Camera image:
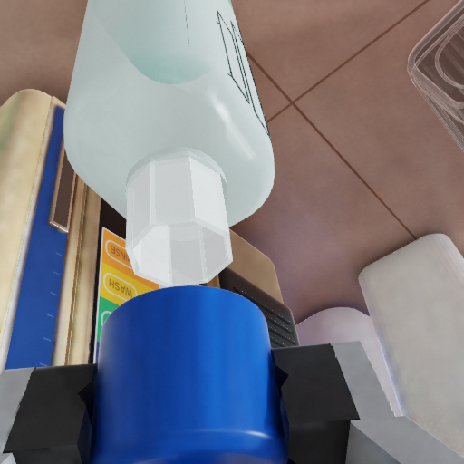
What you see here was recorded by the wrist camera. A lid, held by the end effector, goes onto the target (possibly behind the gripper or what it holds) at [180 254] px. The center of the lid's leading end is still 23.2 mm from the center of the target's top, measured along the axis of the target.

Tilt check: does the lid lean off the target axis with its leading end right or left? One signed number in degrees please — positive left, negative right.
-1

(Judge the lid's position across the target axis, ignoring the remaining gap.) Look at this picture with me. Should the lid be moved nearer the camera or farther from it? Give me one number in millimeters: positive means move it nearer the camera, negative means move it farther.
-5.5 mm

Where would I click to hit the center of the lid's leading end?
(185, 332)

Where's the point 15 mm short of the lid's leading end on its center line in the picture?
(188, 416)

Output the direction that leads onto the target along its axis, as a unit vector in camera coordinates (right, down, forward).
[-0.12, -0.72, 0.68]

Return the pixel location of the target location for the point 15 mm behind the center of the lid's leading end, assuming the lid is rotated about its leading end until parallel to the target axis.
(190, 415)

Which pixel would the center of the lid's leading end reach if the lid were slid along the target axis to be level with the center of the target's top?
(179, 237)
